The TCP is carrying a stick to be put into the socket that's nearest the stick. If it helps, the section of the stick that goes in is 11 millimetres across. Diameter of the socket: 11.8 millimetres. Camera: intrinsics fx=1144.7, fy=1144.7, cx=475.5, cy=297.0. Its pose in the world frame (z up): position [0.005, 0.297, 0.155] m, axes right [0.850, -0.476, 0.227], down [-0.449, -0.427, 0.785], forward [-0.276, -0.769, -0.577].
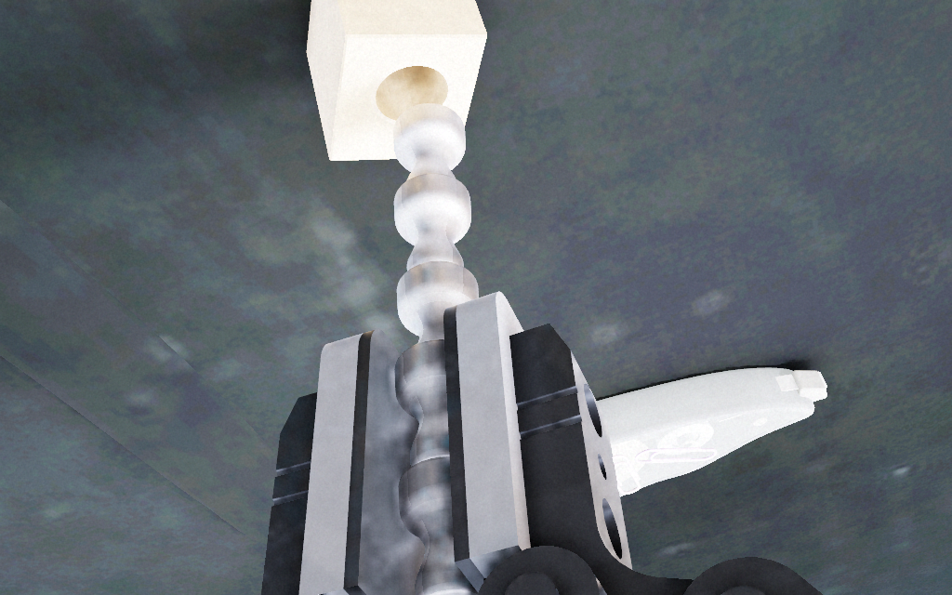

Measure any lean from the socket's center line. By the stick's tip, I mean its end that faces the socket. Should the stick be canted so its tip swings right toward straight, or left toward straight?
Left
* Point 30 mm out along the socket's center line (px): (452, 236)

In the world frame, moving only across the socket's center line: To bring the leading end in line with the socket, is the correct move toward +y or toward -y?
-y
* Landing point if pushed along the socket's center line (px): (416, 86)
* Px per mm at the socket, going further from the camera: 4.6

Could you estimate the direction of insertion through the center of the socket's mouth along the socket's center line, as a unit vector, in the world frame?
[0.00, 0.00, -1.00]
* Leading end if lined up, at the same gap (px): (424, 138)
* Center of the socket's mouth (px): (412, 94)
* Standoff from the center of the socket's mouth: 10 mm
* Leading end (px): (429, 130)

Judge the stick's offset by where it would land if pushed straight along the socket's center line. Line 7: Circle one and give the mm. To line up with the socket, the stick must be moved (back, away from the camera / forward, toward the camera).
Back, away from the camera, 1 mm

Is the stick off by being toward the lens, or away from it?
Toward the lens, 1 mm.
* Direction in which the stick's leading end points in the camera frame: [-0.06, -0.73, 0.68]
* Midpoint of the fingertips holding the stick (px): (443, 405)

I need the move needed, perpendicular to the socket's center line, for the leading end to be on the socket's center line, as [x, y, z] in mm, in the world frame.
[-1.4, -1.0, 0.0]
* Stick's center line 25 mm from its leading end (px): (434, 245)

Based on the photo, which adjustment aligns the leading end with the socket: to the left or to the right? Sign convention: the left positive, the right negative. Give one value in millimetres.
1

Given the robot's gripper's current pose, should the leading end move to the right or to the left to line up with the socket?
Left

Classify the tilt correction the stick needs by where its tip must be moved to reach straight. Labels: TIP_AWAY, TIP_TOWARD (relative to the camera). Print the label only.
TIP_TOWARD

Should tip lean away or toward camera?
toward
